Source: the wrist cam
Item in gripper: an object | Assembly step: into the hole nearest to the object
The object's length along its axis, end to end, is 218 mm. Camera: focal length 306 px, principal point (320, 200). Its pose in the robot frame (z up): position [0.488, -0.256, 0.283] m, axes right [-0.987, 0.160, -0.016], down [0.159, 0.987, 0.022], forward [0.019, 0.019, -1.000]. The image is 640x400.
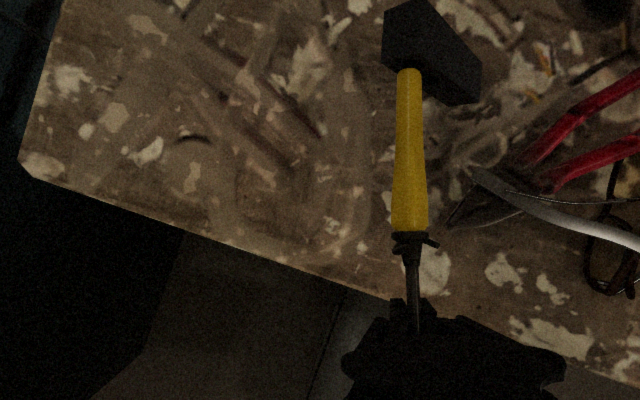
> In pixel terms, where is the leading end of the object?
(409, 72)

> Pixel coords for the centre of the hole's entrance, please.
(409, 65)

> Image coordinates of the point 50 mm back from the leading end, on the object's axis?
(409, 154)

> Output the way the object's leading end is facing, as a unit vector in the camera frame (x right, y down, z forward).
[0.00, -1.00, 0.05]

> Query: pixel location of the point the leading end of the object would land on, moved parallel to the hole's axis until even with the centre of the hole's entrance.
(409, 65)

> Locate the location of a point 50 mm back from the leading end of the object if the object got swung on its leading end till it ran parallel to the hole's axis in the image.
(402, 155)

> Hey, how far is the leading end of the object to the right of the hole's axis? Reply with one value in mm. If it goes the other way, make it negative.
0

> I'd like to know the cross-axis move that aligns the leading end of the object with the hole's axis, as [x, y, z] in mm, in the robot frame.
[0.0, 0.0, 0.1]

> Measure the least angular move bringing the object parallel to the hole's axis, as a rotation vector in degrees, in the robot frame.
[-4, 1, -4]

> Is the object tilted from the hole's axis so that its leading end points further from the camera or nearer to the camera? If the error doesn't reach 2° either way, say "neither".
Further

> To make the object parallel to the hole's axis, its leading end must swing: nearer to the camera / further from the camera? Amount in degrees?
Nearer, 3°

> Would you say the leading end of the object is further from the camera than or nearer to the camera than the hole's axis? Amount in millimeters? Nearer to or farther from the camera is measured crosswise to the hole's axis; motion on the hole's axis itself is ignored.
0 mm
